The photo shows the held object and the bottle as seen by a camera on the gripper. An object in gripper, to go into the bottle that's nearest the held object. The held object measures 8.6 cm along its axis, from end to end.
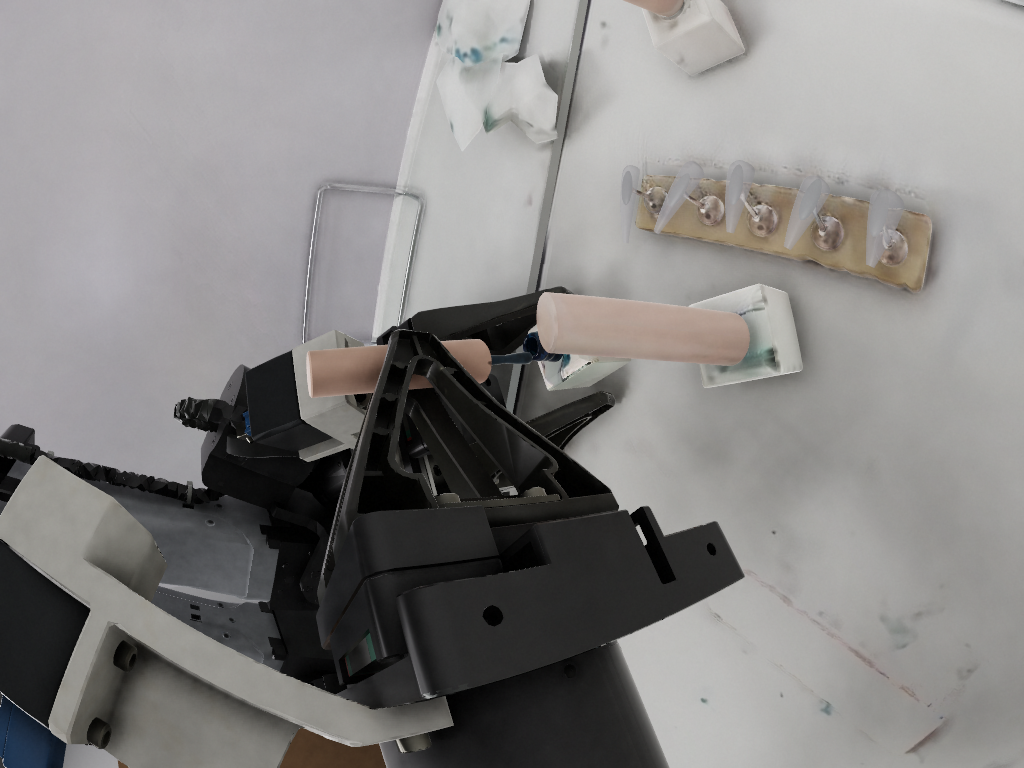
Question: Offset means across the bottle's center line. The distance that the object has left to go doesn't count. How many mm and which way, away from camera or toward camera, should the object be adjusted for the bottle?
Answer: 6 mm away from the camera.
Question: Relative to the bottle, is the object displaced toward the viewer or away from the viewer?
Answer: Toward the viewer
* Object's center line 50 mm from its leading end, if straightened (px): [410, 363]
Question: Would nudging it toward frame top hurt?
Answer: No
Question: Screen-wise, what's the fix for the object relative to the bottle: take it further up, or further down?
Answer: Take it further up on the screen.
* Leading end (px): [530, 357]
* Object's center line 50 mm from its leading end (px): [415, 365]
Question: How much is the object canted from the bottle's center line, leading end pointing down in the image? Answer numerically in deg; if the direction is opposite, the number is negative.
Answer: -0.9
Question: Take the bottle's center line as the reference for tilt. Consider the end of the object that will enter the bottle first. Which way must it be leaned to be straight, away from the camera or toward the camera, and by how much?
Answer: Toward the camera, 3.5°
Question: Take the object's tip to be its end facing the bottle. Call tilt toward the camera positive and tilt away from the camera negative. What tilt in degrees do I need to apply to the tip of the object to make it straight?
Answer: +3.5°
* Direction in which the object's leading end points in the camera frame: [0.76, -0.09, 0.65]
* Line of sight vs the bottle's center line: 50.5°
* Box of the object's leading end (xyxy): [526, 351, 534, 363]
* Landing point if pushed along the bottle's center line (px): [540, 357]
